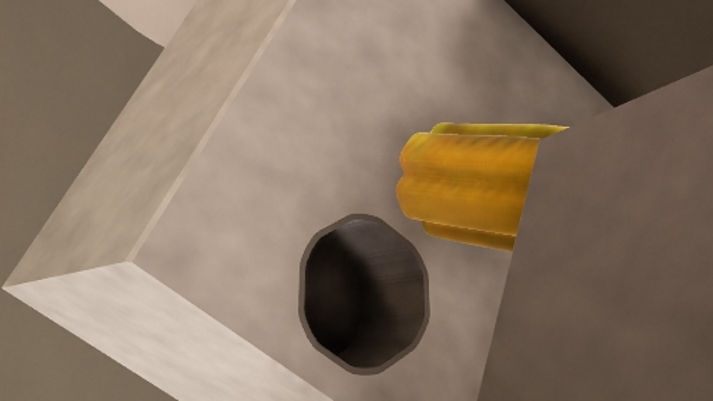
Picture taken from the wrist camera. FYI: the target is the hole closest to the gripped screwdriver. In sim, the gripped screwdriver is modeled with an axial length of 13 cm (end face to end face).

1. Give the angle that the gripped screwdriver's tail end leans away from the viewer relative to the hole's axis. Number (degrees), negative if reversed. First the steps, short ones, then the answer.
If it were straight, the gripped screwdriver would be seen about 38° from end-on
It's seen about 33° from end-on
Its tail end leans 38 - 33 = 5° toward the viewer, so its leading end points away from the viewer
Answer: -5
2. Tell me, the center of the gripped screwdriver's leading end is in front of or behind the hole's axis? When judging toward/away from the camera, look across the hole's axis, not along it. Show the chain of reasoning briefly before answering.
Leading end at [436, 177], hole at [367, 291]
Gap along the axis ≈ 19.3 mm
Pushed straight in, it lands at [339, 199]
Its miss has a component of 12.2 px toward the viewer
Scale that way ≈ 7.0 px/mm
Offset = 12.2 / 7.0 = 1.7 mm
Answer: In front
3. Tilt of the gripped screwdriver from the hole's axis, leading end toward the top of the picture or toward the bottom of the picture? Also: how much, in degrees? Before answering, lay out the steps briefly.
Leading end at [436, 177]
10 mm back along its center line: [489, 182]
If it were straight, that would be at [494, 164]
The difference has a component of 17.8 px toward the bottom of the picture
At about 9.76 px/mm, that's 17.8 / 9.76 = 1.8 mm
Its tail end leans asin(1.8 / 10) = 10° that way, so its leading end points toward the top of the picture
Answer: Up, 10°
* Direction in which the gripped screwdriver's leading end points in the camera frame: [-0.61, -0.04, 0.79]
